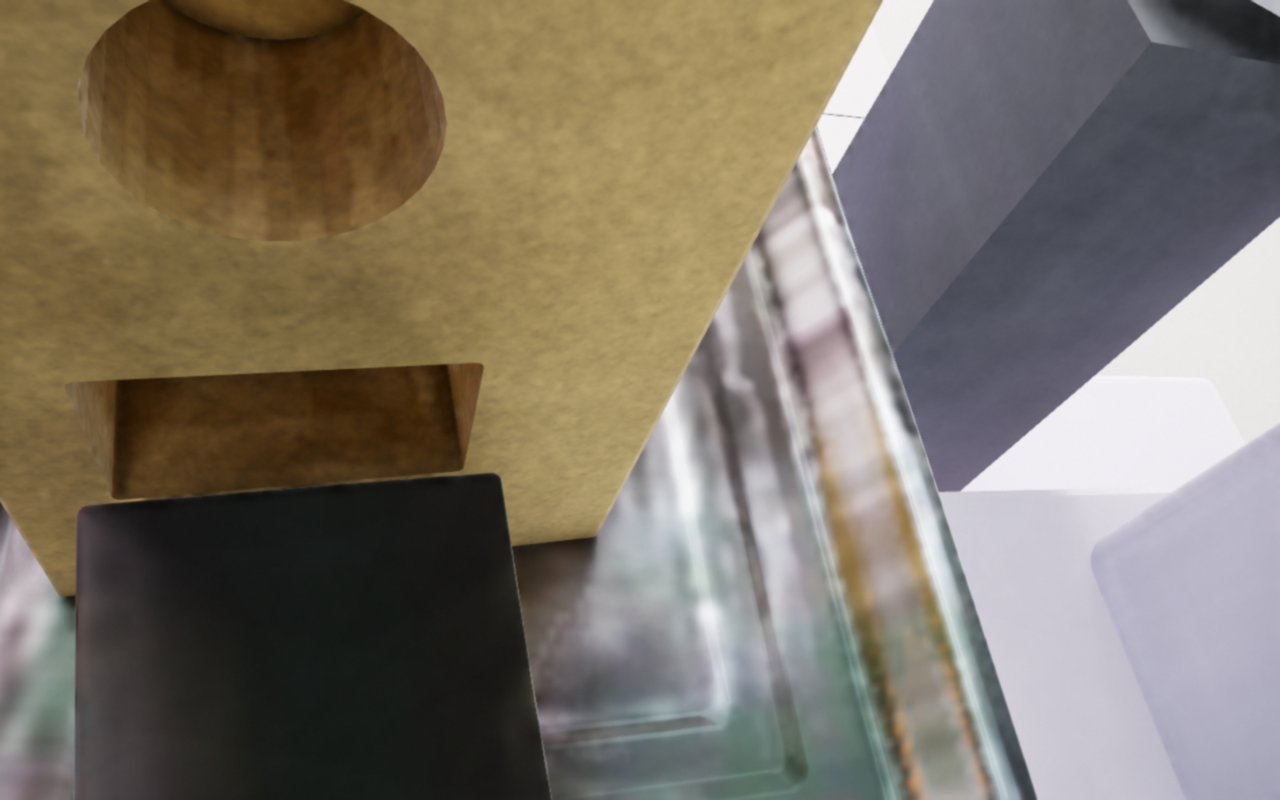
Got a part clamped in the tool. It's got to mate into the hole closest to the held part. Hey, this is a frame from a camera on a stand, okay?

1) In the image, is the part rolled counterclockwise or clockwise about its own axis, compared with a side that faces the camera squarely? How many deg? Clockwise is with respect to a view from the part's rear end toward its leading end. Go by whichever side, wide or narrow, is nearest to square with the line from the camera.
Clockwise, 3°
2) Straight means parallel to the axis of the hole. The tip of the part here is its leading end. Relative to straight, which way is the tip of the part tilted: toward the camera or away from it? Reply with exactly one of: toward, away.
toward
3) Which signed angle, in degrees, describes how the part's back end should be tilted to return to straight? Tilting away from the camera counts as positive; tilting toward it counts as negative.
-4°
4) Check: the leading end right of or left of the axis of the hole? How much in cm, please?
Right, 0.05 cm
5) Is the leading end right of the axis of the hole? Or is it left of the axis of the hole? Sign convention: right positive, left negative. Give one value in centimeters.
0.05
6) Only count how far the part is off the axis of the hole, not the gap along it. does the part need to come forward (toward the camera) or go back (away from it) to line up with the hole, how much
forward, 1.7 mm
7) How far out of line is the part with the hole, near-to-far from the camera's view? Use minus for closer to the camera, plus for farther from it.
+1.7 mm
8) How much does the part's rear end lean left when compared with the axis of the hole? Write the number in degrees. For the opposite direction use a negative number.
-1
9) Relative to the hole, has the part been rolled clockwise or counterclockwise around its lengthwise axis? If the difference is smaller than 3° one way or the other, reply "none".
none
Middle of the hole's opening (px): x=293, y=433
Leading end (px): x=303, y=526
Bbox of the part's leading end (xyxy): [74, 465, 504, 584]
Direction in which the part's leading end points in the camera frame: [-0.22, -0.88, 0.41]
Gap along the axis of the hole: 1.33 cm
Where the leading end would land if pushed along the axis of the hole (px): x=298, y=439
